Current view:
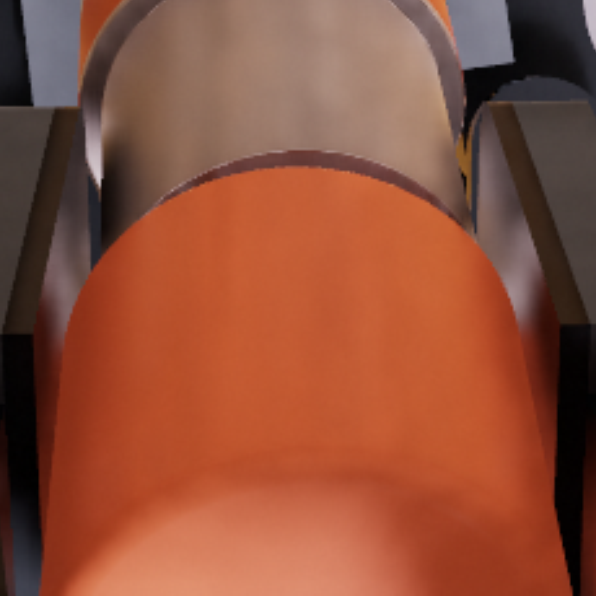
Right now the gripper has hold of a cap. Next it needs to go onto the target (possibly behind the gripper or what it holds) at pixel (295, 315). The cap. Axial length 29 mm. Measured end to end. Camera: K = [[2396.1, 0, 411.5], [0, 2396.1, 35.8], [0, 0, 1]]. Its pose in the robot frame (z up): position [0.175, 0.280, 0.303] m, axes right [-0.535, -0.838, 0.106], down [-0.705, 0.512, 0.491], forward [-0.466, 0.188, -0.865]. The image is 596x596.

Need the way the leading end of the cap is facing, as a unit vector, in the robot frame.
[-0.09, 0.02, -1.00]
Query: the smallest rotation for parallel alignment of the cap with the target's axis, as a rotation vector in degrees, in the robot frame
[-1, -5, 0]
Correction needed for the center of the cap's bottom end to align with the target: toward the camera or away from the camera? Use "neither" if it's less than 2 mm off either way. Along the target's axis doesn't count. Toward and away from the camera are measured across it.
neither
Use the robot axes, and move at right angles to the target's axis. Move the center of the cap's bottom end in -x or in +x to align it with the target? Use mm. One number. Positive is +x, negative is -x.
-0.9
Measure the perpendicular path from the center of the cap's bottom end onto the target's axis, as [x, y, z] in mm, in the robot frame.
[-0.9, 0.0, 0.0]
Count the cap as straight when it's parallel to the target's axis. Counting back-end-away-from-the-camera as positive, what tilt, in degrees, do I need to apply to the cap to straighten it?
5 degrees
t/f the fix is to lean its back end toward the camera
false
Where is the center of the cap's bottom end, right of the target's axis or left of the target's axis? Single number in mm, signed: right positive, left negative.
-0.5
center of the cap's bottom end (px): [293, 368]
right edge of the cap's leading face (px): [520, 346]
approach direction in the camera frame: [-0.11, -0.49, 0.86]
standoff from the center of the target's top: 6.3 mm
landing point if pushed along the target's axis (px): [286, 305]
